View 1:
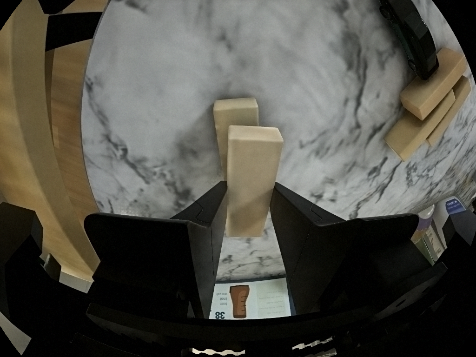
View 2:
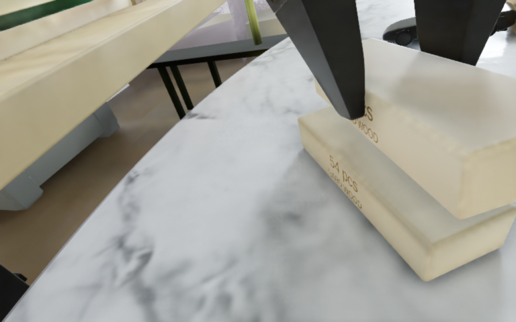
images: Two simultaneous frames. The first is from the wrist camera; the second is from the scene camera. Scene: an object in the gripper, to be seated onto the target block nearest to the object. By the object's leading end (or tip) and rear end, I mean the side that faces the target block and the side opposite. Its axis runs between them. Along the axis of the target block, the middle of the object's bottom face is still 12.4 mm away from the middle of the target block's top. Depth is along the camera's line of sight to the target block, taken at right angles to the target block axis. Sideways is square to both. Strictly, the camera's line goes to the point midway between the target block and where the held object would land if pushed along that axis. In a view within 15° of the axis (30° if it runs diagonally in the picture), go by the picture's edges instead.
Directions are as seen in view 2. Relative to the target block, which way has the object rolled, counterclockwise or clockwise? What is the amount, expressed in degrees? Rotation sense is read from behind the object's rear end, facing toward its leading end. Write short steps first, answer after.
Across its leading end, its midline runs from (359, 133) to (441, 106)
Matched to the target block, that would run from (362, 135) to (437, 104)
So it's rolled about 7° clockwise
Final answer: clockwise, 7°
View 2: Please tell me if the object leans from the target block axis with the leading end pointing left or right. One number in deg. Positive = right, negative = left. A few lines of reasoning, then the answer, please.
Leading end at (400, 120)
10 mm back along its center line: (400, 87)
If it were straight, that would be at (402, 88)
The difference has a component of 2.1 px left
At about 4.15 px/mm, that's 2.1 / 4.15 = 0.5 mm
Its rear end leans asin(0.5 / 10) = 3° that way, so its leading end points right
Final answer: +3
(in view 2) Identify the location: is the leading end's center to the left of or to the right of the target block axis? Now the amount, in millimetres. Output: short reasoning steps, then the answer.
Leading end at (400, 120), target block at (375, 148)
Gap along the axis ≈ 12.4 mm
Pushed straight on, it lands at (398, 153)
Its miss has a component of 23.6 px right
Scale that way ≈ 3.39 px/mm
Offset = 23.6 / 3.39 = 7.0 mm
Final answer: right, 7.0 mm
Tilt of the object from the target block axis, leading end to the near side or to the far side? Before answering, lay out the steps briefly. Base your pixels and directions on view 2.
If it were straight, the object would be seen about 58° from end-on
It's seen about 61° from end-on
Its rear end leans 61 - 58 = 3° to the far side, so its leading end points to the near side
Final answer: near side
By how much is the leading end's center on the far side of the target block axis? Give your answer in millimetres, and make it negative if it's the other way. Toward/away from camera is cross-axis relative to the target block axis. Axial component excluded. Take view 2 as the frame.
-2.9
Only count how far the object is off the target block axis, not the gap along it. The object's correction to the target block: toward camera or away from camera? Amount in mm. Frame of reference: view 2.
Away from camera, 2.9 mm.
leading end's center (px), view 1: (247, 183)
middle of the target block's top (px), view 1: (240, 162)
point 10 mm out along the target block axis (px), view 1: (240, 172)
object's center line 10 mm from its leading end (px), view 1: (248, 194)
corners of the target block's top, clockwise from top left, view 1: (212, 109), (258, 105), (259, 199), (227, 201)
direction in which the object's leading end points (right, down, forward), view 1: [-0.02, -0.63, 0.77]
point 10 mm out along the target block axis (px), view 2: (375, 122)
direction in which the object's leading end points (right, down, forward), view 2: [0.27, 0.80, 0.53]
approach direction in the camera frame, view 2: [0.24, 0.78, 0.58]
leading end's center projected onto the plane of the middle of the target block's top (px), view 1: (246, 169)
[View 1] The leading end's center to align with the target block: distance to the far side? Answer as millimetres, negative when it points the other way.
-6.6
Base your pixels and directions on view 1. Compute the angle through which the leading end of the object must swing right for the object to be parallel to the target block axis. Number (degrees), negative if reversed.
-1
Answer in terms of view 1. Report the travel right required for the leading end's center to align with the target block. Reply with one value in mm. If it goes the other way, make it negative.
-3.6
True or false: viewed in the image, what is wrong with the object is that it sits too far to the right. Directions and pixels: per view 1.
True
